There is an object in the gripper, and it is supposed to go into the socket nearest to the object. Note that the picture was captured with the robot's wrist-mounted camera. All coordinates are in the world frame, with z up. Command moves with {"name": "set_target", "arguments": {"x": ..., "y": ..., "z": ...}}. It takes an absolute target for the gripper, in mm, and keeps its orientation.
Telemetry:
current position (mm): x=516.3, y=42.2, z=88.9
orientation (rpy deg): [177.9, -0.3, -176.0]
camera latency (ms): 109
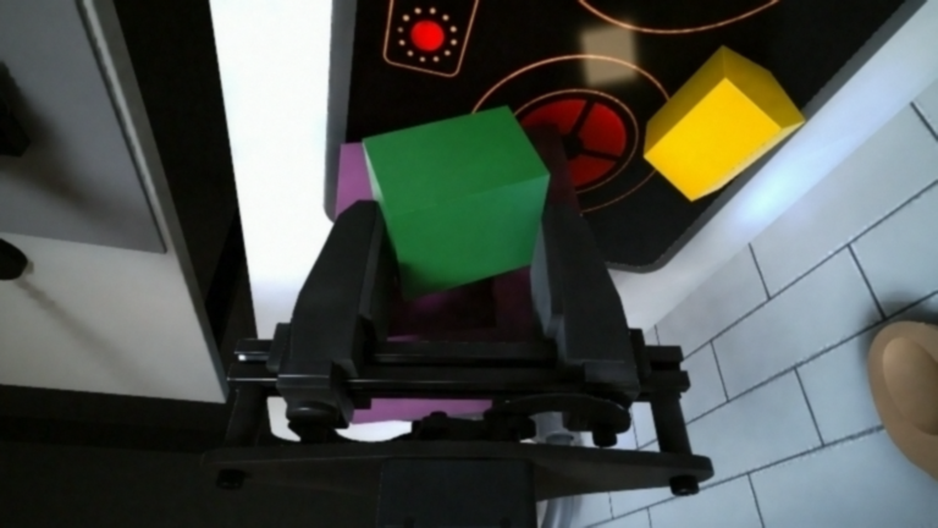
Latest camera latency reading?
109 ms
